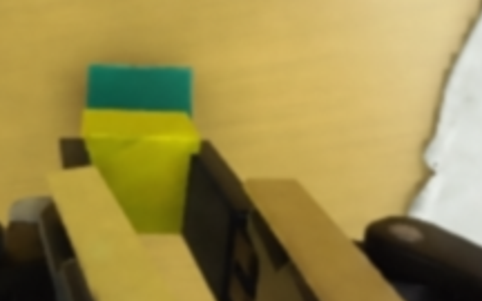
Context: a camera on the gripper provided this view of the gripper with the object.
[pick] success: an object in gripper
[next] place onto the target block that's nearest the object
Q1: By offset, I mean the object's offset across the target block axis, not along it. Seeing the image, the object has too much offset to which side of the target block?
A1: The left

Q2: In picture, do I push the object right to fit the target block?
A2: Yes

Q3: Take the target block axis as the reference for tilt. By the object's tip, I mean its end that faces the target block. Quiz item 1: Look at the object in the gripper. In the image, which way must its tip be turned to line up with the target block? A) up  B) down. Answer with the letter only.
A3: B

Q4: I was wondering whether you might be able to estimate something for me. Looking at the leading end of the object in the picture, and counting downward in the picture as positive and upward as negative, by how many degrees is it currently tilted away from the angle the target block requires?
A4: -22.5°

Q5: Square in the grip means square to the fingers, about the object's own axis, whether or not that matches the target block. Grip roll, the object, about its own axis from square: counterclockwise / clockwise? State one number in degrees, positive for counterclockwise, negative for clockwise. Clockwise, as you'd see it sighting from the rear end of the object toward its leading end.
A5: -1.3

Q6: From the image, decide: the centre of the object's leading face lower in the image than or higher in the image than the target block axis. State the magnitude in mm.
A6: 10.2 mm lower

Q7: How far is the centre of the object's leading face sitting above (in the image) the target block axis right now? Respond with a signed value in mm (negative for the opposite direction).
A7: -10.2

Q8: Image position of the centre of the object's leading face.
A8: (130,157)

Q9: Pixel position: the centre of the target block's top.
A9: (138,114)

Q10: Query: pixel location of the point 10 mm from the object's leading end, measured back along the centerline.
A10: (136,176)

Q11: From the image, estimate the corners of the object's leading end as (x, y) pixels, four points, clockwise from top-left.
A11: (82,108), (187,111), (175,203), (76,199)

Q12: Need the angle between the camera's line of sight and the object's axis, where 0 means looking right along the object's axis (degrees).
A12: 28.9

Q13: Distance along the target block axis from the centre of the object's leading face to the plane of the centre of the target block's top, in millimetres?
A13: Hard to tell when looking along the axis: probably 17 to 38 mm. A side view would settle it.

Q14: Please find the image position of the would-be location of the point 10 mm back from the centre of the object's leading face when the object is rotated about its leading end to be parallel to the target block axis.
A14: (130,160)

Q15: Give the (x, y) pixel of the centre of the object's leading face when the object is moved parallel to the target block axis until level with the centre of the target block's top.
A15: (128,150)

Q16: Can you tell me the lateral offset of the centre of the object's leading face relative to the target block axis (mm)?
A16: 10.6
